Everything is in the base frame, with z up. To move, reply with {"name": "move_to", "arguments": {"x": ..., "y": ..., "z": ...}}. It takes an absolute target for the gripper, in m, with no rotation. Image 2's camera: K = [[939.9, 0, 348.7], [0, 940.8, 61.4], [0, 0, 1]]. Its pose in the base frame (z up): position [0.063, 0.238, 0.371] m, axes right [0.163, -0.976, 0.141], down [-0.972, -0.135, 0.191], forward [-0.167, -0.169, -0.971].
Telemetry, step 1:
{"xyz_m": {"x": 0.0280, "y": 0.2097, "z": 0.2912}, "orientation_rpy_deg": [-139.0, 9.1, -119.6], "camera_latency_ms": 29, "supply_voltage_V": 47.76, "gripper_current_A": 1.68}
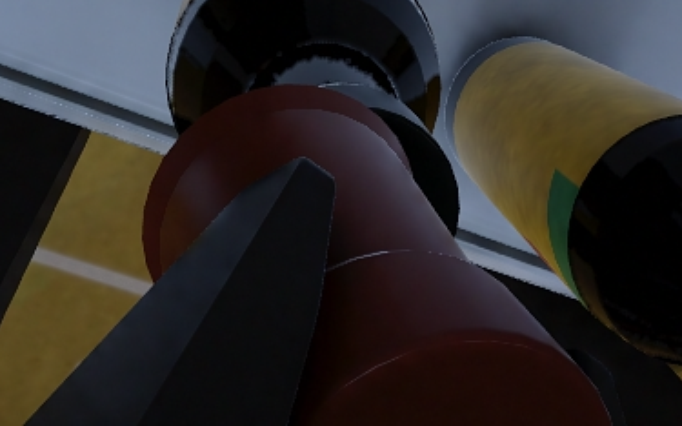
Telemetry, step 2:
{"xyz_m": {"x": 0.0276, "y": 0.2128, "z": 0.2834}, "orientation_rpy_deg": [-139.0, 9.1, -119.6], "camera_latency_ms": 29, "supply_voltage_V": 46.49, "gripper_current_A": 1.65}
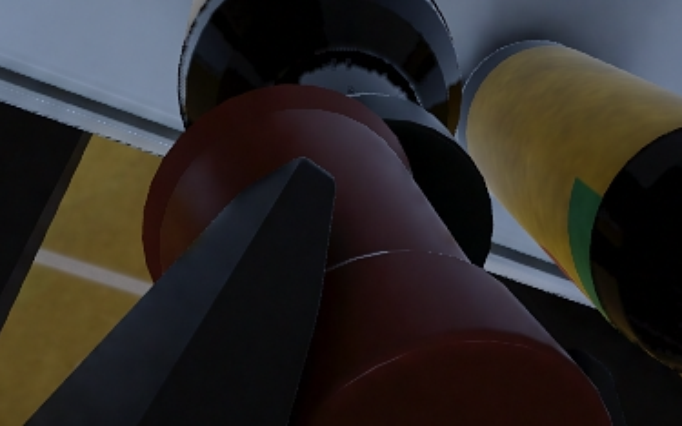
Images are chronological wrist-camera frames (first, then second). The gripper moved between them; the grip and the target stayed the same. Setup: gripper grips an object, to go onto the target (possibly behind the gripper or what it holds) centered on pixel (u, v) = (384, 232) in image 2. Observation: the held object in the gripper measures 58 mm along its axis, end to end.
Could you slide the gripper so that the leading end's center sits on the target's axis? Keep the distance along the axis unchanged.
{"name": "move_to", "arguments": {"x": 0.0251, "y": 0.1970, "z": 0.2834}}
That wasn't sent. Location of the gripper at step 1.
{"x": 0.0280, "y": 0.2097, "z": 0.2912}
